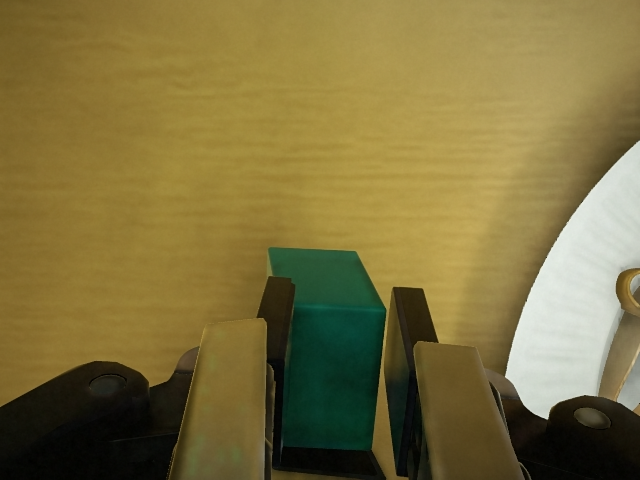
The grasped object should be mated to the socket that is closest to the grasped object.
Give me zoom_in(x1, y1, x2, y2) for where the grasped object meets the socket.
zoom_in(160, 190, 450, 480)
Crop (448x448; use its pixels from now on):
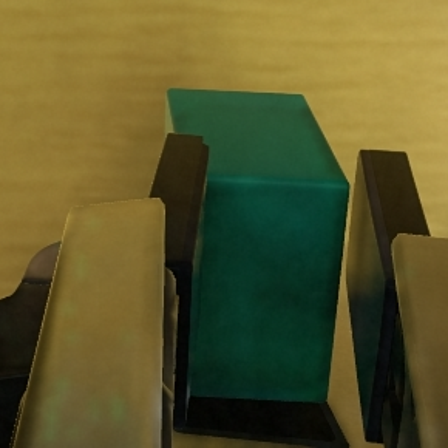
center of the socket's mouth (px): (243, 385)
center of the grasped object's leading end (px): (235, 335)
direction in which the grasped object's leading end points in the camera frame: [-0.03, 0.93, 0.36]
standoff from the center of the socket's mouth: 10.7 mm
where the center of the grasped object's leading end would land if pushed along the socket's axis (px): (229, 401)

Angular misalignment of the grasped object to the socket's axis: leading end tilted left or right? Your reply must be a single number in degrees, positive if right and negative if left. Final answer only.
3.1

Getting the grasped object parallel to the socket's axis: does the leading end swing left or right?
left

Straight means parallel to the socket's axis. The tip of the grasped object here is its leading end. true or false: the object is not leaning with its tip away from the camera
false

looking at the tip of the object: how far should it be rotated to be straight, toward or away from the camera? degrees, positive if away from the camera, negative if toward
-13.6°

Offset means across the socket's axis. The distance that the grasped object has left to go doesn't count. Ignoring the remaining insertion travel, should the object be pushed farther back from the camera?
Yes.

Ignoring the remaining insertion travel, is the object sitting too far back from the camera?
No.
